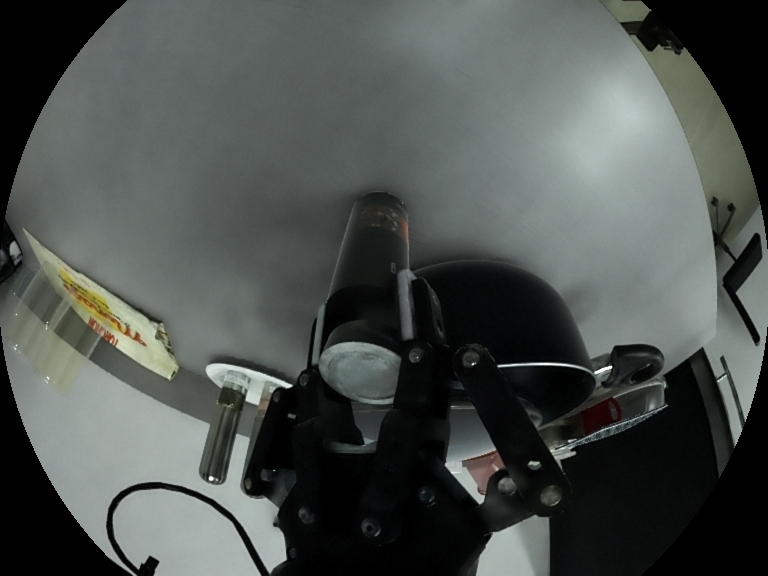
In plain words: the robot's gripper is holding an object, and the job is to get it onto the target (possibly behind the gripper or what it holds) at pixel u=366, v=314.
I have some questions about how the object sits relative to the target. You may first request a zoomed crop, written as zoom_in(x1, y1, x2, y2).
zoom_in(290, 230, 490, 430)
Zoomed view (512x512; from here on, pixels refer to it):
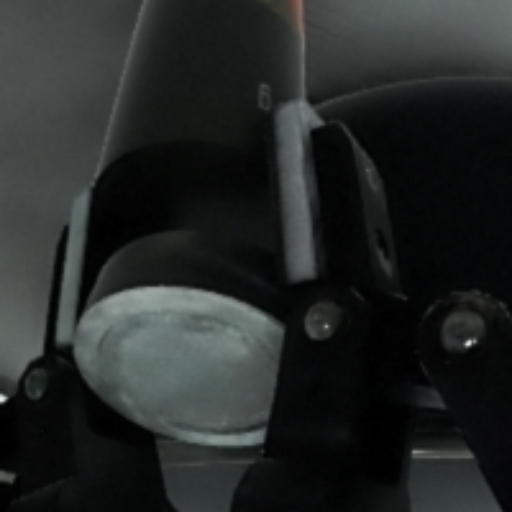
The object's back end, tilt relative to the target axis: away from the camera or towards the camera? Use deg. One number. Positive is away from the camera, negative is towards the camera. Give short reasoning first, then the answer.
Leading end at (209, 320)
10 mm back along its center line: (197, 366)
If it were straight, that would be at (204, 373)
The difference has a component of 4.8 px towards the camera
At about 2.51 px/mm, that's 4.8 / 2.51 = 1.9 mm
Its back end leans asin(1.9 / 10) = 11° that way, so its leading end points away from the camera
Answer: -11
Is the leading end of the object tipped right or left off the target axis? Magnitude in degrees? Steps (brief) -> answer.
Leading end at (209, 320)
10 mm back along its center line: (197, 366)
If it were straight, that would be at (204, 373)
The difference has a component of 8.5 px left
At about 6.19 px/mm, that's 8.5 / 6.19 = 1.4 mm
Its back end leans asin(1.4 / 10) = 8° that way, so its leading end points right
Answer: right, 8°
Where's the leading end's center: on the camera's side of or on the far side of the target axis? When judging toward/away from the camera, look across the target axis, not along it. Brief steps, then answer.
Leading end at (209, 320), target at (196, 216)
Gap along the axis ≈ 19.9 mm
Pushed straight on, it lands at (218, 227)
Its miss has a component of 8.4 px away from the camera
Scale that way ≈ 3.21 px/mm
Offset = 8.4 / 3.21 = 2.6 mm
Answer: far side
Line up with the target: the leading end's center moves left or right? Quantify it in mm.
left, 4.3 mm
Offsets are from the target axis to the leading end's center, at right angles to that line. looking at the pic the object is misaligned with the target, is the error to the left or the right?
to the right
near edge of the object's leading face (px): (224, 234)
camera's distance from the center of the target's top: 12.6 cm
